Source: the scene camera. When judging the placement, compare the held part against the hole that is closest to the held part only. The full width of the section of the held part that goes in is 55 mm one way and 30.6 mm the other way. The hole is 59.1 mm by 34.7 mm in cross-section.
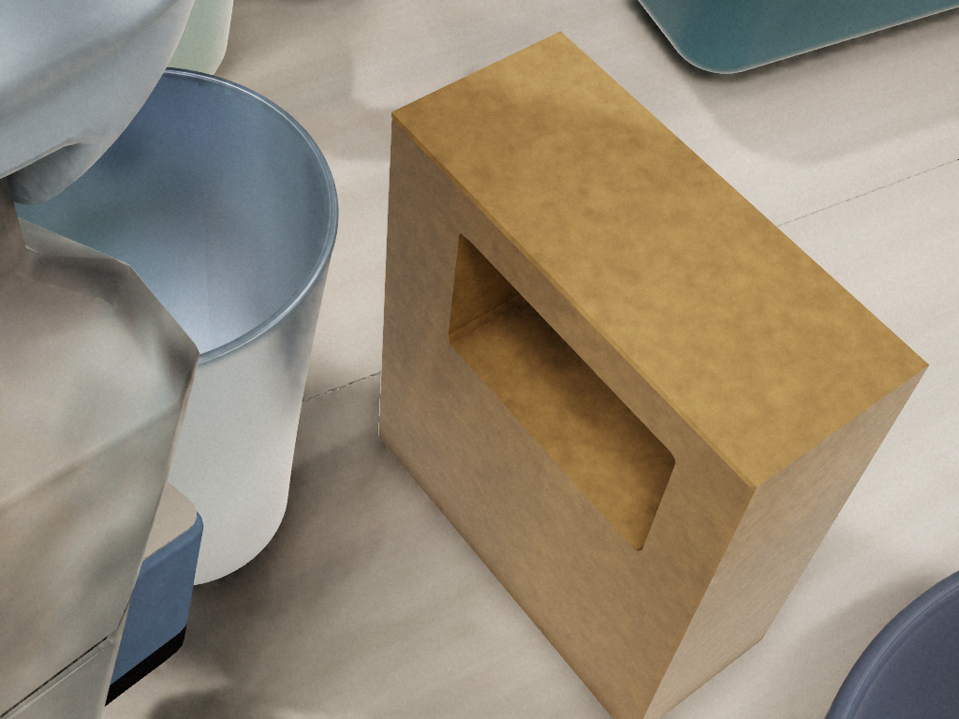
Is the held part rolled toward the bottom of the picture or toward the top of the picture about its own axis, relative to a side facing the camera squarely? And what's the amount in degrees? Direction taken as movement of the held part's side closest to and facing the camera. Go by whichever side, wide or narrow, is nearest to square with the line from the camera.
33° up

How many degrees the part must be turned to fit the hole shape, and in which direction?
3° clockwise

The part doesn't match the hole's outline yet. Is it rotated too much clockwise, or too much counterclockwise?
It's rotated too much counterclockwise.

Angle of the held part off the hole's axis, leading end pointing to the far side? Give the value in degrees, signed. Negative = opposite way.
20

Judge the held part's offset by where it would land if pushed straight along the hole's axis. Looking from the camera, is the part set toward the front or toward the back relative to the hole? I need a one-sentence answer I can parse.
It is set toward the back.

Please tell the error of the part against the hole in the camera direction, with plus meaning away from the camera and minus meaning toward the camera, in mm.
+3 mm
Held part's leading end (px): [85, 483]
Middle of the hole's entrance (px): [550, 394]
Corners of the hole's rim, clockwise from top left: [459, 230], [677, 458], [639, 555], [447, 341]
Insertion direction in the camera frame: [0.79, -0.46, 0.41]
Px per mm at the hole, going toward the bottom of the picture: 5.5
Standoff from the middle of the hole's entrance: 79 mm
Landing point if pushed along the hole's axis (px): [470, 270]
